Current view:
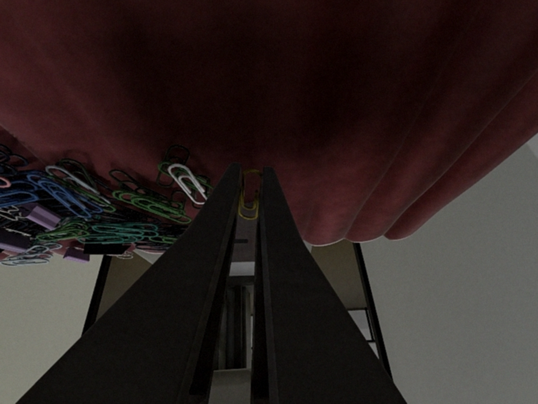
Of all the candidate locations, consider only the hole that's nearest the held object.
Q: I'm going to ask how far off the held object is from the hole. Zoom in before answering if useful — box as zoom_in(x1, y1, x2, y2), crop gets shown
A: zoom_in(180, 150, 280, 250)
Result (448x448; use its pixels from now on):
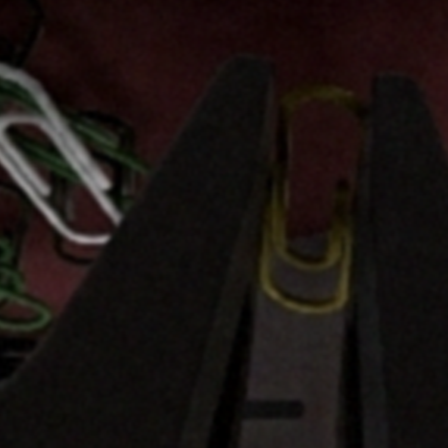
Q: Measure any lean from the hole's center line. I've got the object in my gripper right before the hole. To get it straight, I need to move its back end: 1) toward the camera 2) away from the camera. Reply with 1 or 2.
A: 1
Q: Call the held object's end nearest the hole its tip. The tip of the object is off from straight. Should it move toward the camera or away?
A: away
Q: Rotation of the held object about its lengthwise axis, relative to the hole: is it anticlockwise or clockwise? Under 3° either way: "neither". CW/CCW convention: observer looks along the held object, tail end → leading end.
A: Clockwise
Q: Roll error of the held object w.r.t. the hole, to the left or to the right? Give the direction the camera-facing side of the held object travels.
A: Left
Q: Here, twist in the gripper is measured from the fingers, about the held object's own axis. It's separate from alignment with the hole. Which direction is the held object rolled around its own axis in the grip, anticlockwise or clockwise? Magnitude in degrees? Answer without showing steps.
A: Clockwise, 10°
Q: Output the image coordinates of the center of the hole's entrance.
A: [261, 409]
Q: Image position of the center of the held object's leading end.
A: [301, 308]
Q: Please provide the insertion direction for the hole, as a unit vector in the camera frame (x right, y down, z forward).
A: [-0.10, 0.51, 0.85]
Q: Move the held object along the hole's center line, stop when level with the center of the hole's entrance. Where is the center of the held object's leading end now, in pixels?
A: [294, 409]
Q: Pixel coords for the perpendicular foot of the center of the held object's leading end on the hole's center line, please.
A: [261, 307]
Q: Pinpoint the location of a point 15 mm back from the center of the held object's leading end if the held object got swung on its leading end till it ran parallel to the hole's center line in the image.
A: [307, 220]
